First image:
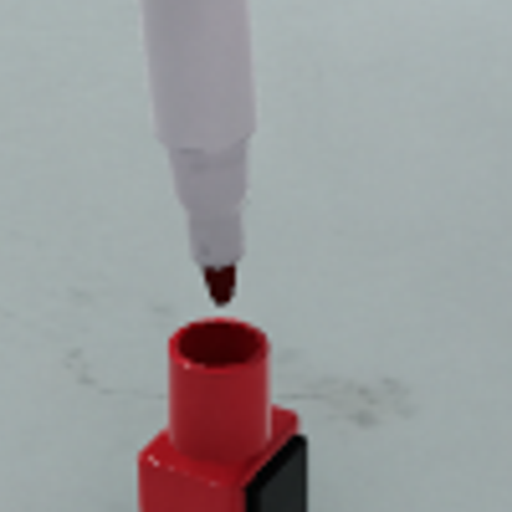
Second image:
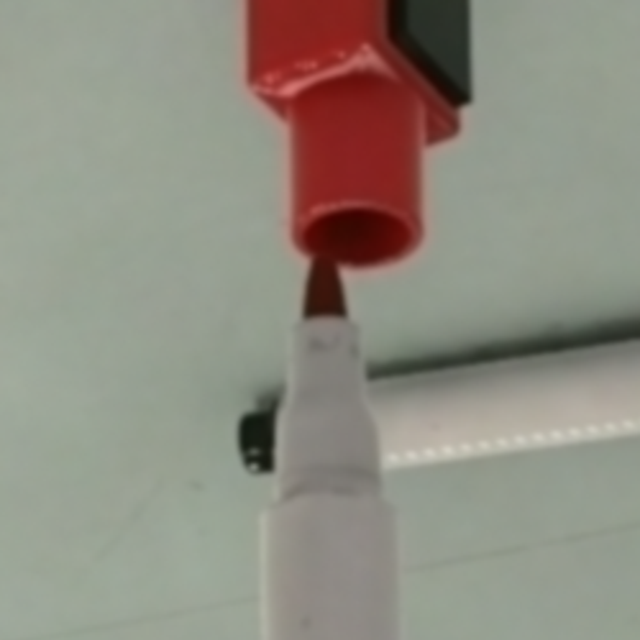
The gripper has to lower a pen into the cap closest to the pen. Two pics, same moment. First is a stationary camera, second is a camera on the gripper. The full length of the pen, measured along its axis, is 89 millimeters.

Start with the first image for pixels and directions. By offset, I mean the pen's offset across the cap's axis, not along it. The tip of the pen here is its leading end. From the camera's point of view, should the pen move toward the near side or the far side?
Toward the near side.
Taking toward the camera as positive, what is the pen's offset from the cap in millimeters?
-2.9 mm
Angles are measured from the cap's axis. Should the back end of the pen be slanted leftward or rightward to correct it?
It should be slanted rightward.
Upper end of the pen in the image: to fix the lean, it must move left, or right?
right
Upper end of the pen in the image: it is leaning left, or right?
left
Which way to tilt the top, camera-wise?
Away from the camera.
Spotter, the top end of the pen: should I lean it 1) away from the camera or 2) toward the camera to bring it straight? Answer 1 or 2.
1
